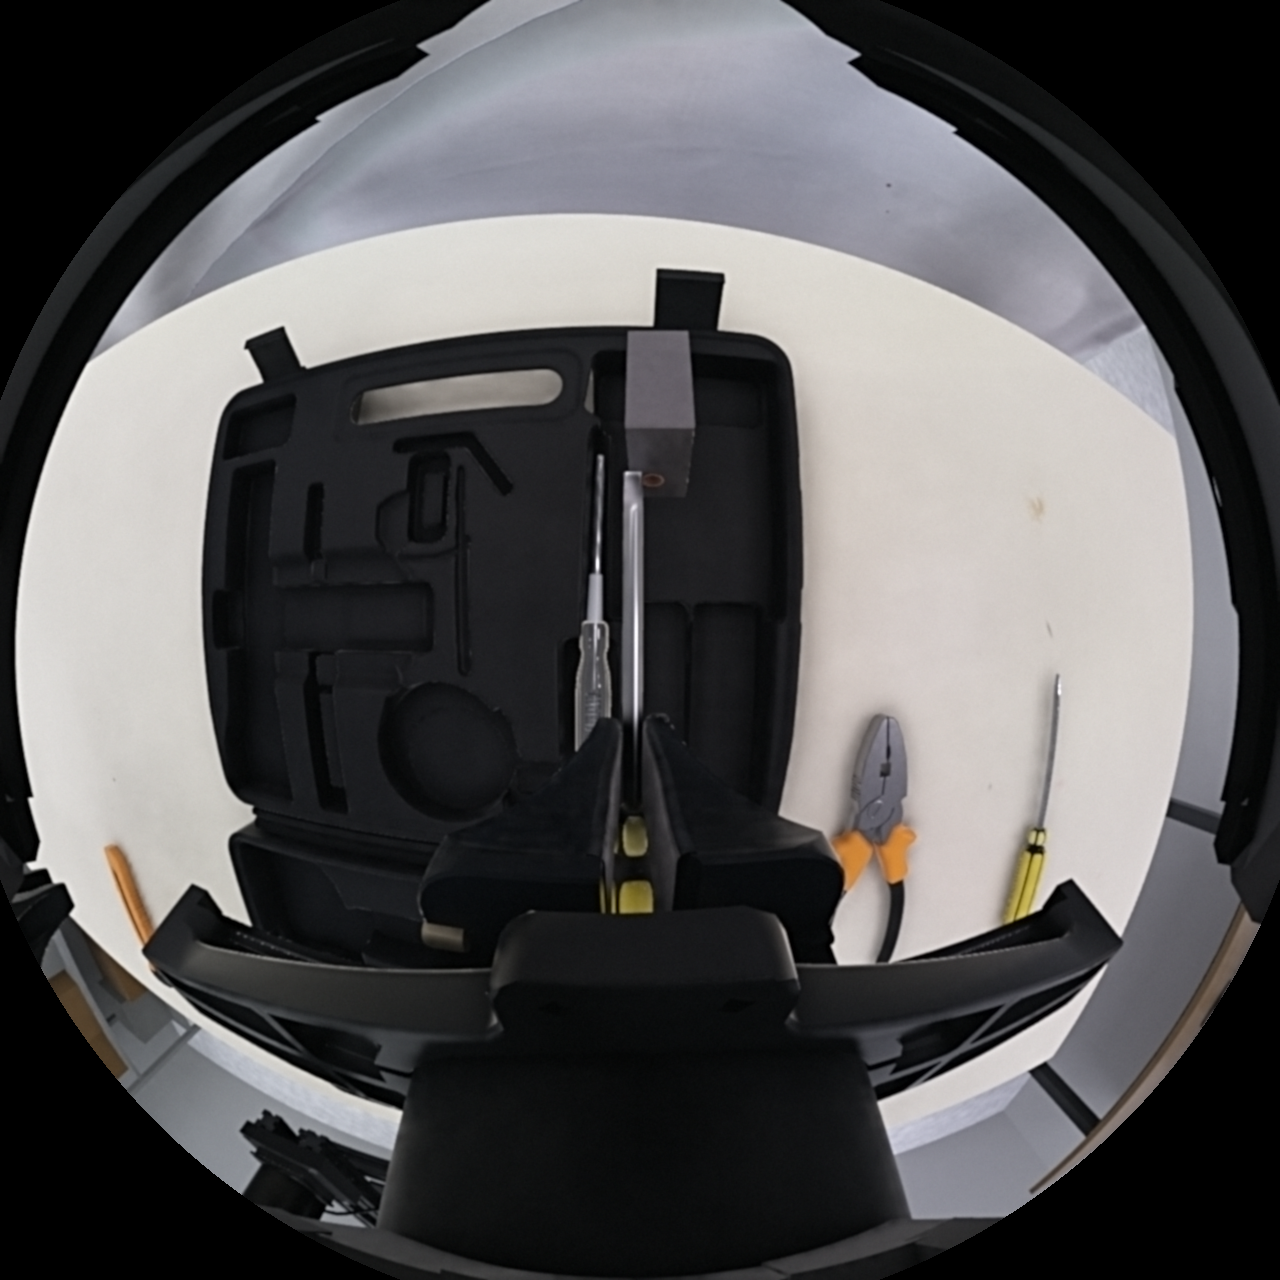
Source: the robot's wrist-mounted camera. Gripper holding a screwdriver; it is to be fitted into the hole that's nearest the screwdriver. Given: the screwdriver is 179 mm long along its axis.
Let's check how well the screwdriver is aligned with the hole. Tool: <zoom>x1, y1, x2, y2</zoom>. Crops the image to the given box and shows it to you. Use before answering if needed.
<zoom>570, 440, 710, 580</zoom>
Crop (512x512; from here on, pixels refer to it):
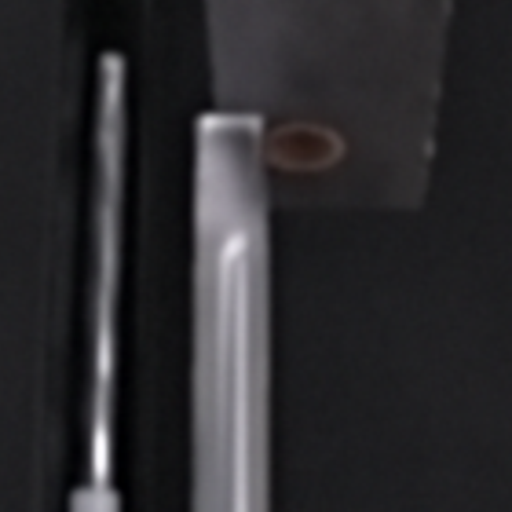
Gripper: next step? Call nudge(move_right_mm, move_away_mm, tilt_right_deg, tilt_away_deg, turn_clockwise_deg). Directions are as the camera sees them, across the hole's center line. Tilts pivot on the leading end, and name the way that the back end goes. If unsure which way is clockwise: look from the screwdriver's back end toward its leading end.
nudge(5.2, 4.8, 0, -10, 0)
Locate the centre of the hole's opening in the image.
[300, 147]
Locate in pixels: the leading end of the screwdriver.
[232, 120]
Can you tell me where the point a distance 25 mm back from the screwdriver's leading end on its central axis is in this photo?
[230, 446]
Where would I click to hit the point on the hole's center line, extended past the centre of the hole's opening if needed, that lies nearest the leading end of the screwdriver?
[300, 153]
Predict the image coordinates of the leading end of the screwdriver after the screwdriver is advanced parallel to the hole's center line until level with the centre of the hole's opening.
[232, 115]
